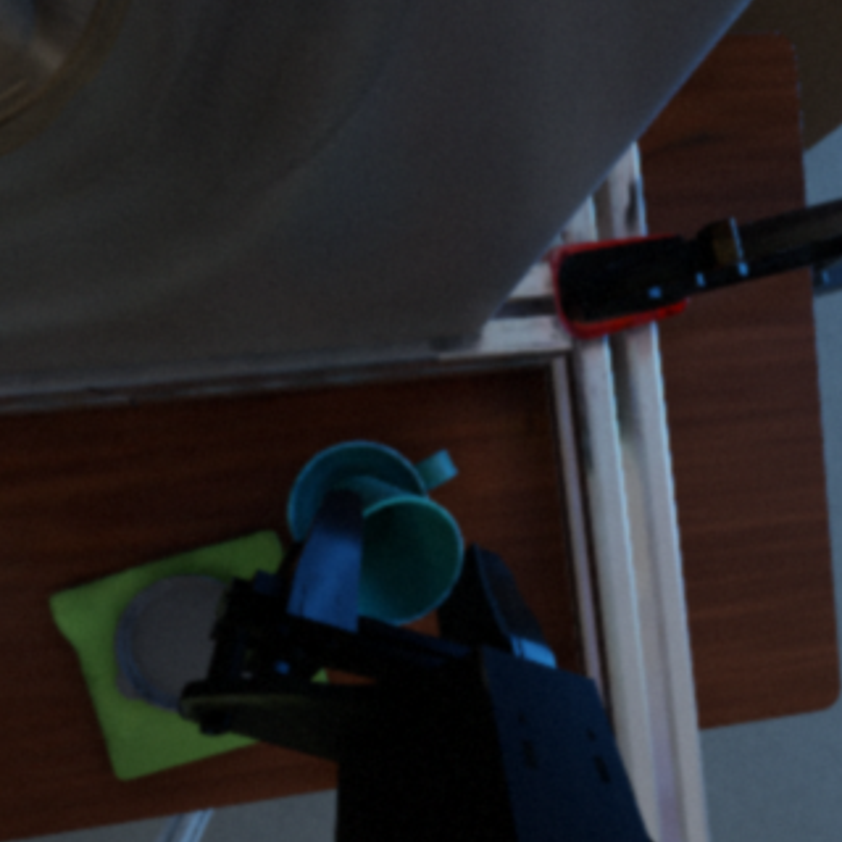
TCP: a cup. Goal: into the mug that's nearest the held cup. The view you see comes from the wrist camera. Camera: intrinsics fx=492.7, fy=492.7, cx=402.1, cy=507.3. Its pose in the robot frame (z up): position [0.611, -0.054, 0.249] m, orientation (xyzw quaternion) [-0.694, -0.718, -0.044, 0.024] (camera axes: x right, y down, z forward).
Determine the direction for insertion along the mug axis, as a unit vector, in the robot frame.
[0.00, 0.00, -1.00]
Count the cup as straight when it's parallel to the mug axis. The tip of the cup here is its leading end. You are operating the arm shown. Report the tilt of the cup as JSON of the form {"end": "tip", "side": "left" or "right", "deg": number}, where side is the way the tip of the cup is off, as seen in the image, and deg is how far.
{"end": "tip", "side": "left", "deg": 13}
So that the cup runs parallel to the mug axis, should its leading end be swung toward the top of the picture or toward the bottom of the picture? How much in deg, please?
down, 15 degrees
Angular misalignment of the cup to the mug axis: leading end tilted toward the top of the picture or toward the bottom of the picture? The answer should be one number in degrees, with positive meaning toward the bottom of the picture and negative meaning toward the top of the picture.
-15
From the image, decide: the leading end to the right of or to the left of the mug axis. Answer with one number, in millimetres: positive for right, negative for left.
-0.3
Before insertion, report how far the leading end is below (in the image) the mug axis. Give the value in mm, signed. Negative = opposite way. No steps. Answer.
-0.2
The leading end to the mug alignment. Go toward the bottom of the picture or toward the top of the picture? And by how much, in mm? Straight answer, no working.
down, 0.2 mm
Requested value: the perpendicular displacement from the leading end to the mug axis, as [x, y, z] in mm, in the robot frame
[0.2, 0.3, 0.0]
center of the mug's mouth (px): [359, 512]
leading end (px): [358, 512]
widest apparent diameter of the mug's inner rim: 133 px
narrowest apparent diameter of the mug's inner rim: 131 px
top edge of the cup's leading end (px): [360, 475]
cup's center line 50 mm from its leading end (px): [397, 560]
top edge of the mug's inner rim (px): [359, 445]
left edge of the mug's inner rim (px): [291, 512]
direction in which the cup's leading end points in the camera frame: [-0.32, -0.28, 0.90]
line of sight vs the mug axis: 2 degrees
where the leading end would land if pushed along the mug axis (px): [358, 511]
